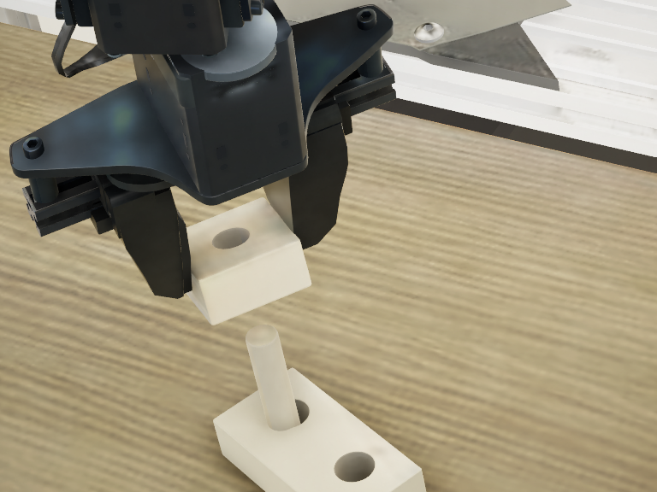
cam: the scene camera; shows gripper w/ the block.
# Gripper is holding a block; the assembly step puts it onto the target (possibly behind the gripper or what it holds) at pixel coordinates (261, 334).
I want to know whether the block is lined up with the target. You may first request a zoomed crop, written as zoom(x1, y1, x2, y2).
zoom(140, 180, 330, 370)
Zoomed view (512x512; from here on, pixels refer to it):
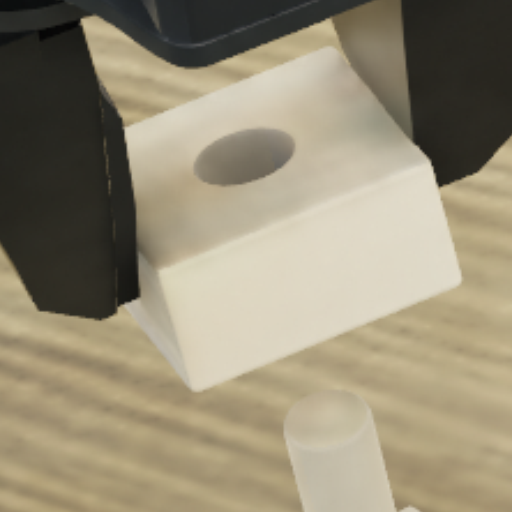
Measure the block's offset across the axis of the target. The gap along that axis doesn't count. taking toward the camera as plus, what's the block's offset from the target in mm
-3.9 mm
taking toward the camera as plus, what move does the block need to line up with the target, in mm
+3.9 mm
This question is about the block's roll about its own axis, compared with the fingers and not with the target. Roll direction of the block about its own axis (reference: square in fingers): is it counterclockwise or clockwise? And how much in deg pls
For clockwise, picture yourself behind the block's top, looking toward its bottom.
1° counterclockwise
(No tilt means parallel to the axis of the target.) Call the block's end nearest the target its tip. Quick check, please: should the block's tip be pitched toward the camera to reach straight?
No
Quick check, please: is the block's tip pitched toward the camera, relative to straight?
Yes
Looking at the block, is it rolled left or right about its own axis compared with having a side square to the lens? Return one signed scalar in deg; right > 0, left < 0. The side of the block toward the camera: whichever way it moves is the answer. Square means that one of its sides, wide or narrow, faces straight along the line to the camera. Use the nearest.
12
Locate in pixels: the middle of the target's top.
(325, 417)
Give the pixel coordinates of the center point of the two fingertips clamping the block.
(240, 175)
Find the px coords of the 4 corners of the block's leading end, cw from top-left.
(97, 274), (365, 164), (468, 284), (192, 399)
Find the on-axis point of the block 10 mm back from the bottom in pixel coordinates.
(257, 197)
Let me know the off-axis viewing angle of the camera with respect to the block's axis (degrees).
59
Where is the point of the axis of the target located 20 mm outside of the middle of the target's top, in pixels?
(288, 274)
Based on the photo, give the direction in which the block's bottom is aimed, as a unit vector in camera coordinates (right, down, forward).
[0.22, 0.83, 0.51]
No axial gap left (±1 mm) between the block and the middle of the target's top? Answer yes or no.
no
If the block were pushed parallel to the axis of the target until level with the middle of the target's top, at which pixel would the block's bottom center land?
(310, 394)
